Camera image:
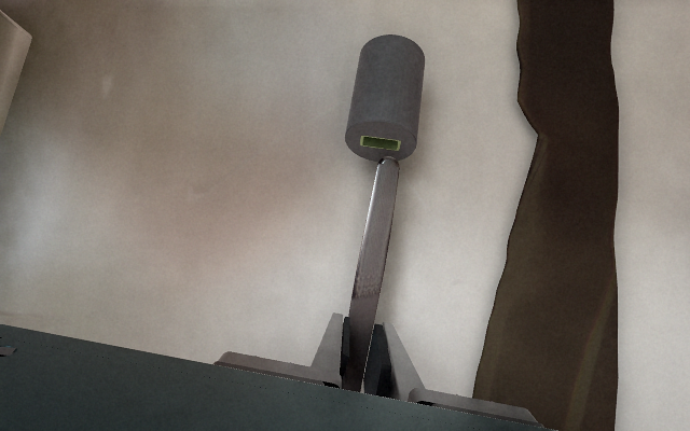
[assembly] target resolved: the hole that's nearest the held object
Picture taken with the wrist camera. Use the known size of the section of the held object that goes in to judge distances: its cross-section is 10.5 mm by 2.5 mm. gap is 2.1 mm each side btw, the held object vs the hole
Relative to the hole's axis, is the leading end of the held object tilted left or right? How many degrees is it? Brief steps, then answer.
Leading end at x=390, y=156
50 mm back along its center line: x=371, y=270
If it were straight, that would be at x=375, y=266
The difference has a component of 3.2 px left
At about 2.57 px/mm, that's 3.2 / 2.57 = 1.2 mm
Its tail end leans asin(1.2 / 50) = 1° that way, so its leading end points right
So: right, 1 degree
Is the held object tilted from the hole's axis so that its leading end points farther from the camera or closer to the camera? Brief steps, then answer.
If it were straight, the held object would be seen about 57° from end-on
It's seen about 66° from end-on
Its tail end leans 66 - 57 = 9° farther from the camera, so its leading end points closer to the camera
So: closer
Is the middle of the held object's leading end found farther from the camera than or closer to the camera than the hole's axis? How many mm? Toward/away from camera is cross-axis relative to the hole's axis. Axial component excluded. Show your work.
Leading end at x=390, y=156, hole at x=380, y=143
Gap along the axis ≈ 1.3 mm
Pushed straight in, it lands at x=390, y=153
Its miss has a component of 9.3 px farther from the camera
Scale that way ≈ 1.32 px/mm
Offset = 9.3 / 1.32 = 7.0 mm
So: farther, 7.0 mm
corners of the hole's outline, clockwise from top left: x=363, y=136, x=398, y=141, x=396, y=150, x=362, y=145
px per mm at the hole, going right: 2.4
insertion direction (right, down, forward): [0.15, -0.90, 0.41]
